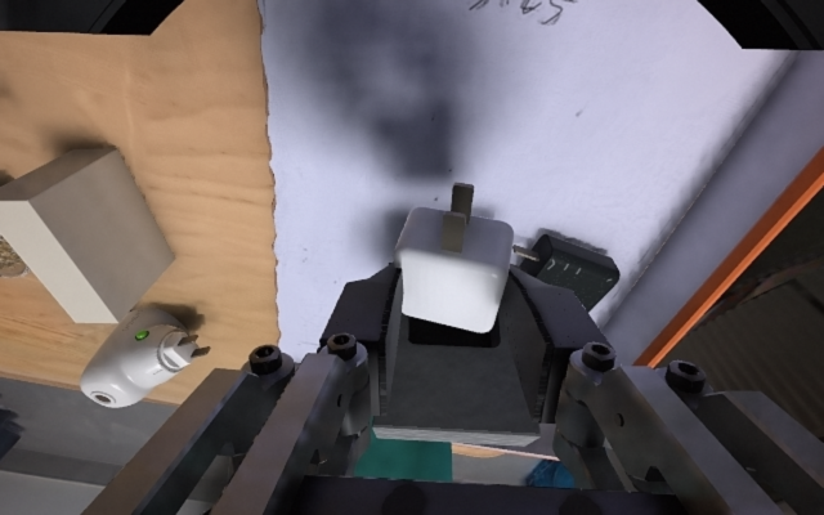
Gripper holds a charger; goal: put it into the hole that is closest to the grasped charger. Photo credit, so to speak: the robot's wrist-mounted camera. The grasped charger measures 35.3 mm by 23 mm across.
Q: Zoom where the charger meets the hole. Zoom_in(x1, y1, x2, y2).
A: zoom_in(330, 160, 570, 400)
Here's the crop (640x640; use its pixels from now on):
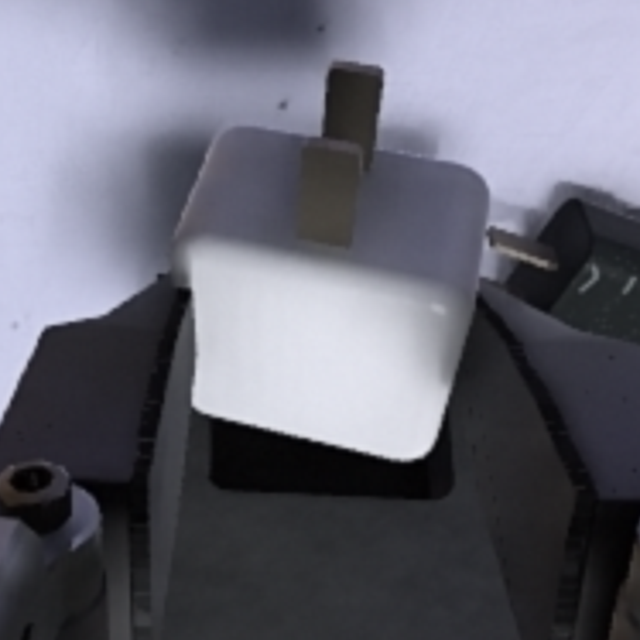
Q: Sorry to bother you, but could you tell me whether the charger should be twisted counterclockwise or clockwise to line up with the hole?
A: Counterclockwise
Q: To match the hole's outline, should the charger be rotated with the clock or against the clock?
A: against
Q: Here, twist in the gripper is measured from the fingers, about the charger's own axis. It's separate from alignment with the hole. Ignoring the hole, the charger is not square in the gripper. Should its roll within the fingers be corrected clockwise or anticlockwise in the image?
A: Anticlockwise
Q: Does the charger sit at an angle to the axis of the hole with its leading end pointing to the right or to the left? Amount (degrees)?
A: 2 degrees right
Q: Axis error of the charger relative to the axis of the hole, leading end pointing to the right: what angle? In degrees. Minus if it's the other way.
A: 2
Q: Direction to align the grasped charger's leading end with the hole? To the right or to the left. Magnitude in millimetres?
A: 3.0 mm right
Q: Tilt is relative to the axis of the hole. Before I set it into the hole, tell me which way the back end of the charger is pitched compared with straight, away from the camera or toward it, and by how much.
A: Away from the camera by 5°
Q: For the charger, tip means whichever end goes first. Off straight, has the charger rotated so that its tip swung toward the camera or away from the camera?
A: Toward the camera
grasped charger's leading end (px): (316,377)
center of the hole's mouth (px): (329,419)
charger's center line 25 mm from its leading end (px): (328,269)
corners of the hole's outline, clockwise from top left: (213,343), (444,354), (456,501), (204,489)
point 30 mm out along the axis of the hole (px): (350,319)
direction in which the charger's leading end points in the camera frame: [0.02, 0.63, 0.78]
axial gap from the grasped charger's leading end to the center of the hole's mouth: 12.4 mm
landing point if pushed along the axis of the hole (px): (310,414)
